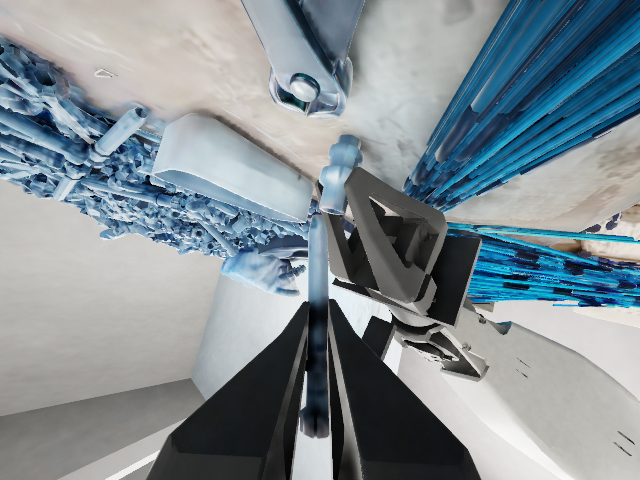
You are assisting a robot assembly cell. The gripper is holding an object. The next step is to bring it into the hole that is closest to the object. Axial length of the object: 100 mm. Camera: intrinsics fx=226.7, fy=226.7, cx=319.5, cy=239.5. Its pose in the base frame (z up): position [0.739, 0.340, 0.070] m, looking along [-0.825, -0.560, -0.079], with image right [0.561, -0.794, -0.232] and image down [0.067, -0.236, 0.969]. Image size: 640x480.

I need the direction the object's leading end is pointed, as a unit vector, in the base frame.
[-0.30, 0.08, -0.95]
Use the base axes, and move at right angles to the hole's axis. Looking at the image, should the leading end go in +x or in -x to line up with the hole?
+x
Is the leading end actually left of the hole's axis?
Yes
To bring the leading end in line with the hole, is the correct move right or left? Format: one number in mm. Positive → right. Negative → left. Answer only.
7.0
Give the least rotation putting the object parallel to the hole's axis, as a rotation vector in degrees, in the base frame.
[-5, -17, 0]
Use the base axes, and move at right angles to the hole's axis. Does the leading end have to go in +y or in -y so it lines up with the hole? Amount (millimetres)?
-y, 5.7 mm
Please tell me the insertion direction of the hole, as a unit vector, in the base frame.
[0.00, 0.00, -1.00]
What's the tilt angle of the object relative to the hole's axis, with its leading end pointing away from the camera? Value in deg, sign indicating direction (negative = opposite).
12.0
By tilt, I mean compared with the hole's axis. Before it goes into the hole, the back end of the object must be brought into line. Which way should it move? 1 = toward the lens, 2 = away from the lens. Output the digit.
2
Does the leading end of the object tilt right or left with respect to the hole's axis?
Left
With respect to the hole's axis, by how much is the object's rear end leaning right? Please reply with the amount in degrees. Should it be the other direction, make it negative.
13.5
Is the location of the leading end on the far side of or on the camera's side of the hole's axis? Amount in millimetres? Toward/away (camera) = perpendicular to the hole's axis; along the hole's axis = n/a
Unclear from this view: probably between 2.0 mm to the camera's side and 9.0 mm to the far side. I'd look again from closer, or from another side.
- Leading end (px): x=317, y=216
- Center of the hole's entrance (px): x=331, y=211
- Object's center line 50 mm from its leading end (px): x=318, y=310
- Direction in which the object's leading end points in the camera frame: [-0.01, -0.96, 0.27]
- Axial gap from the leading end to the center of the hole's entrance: 5.0 mm
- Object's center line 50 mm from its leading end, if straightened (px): x=296, y=305
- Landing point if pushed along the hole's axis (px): x=319, y=208
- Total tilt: 18.0°
